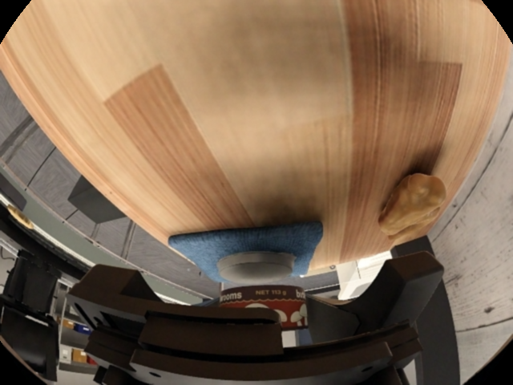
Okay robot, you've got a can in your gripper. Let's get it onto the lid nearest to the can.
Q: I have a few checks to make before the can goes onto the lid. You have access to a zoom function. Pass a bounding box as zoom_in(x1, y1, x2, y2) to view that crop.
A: zoom_in(200, 200, 360, 360)
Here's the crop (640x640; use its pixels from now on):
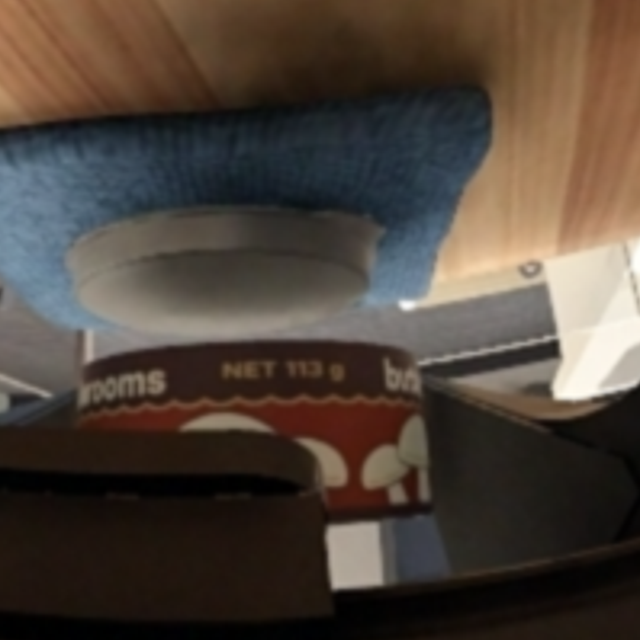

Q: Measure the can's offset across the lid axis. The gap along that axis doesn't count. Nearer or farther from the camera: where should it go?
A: farther

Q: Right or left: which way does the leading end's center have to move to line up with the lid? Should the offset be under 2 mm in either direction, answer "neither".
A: Left

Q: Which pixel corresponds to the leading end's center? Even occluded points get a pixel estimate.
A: [249, 378]

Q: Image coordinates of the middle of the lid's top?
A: [222, 301]

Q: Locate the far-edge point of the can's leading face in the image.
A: [248, 404]

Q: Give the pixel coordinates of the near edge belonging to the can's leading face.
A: [250, 340]

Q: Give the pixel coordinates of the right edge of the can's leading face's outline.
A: [414, 367]

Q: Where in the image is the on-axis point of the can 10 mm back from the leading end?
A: [250, 427]

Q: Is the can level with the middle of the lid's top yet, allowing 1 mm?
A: No

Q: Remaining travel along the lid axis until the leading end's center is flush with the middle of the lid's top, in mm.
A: 18.7 mm

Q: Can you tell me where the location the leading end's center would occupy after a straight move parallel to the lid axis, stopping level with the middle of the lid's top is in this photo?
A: [244, 290]
